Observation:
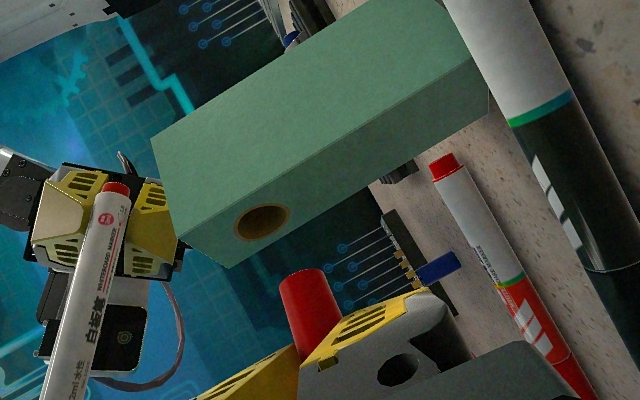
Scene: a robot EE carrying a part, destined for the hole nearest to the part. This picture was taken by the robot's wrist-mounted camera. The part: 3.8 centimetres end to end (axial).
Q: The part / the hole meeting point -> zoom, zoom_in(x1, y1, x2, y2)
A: zoom_in(160, 170, 370, 380)
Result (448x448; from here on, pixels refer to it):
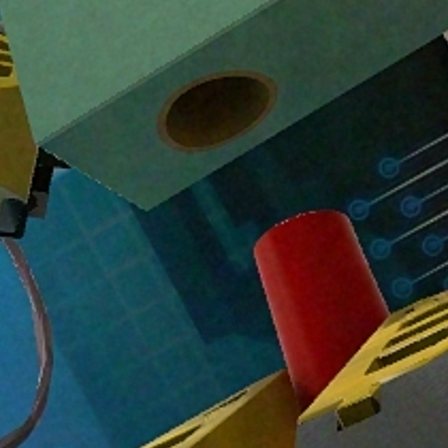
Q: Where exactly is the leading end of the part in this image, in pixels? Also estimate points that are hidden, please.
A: [302, 237]
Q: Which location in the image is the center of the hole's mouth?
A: [217, 111]
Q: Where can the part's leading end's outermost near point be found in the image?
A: [293, 216]
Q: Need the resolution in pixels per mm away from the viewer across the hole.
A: 3.6
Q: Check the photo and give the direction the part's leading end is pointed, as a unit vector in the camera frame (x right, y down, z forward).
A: [-0.33, -0.75, 0.57]
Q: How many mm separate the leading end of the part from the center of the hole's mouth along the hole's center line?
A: 21.3 mm
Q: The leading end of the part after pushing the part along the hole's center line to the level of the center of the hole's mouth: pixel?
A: [254, 129]
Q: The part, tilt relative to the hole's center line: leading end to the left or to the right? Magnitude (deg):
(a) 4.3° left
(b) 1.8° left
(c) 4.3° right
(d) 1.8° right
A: c
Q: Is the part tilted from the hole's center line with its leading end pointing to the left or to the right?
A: Right
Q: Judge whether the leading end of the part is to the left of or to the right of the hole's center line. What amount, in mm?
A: Right, 4.2 mm
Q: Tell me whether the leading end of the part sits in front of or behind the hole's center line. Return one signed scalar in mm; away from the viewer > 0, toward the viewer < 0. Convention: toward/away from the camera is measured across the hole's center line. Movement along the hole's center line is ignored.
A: 9.2
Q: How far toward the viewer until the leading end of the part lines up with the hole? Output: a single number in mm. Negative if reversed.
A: 9.2
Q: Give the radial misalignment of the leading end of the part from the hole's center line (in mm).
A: 10.1 mm
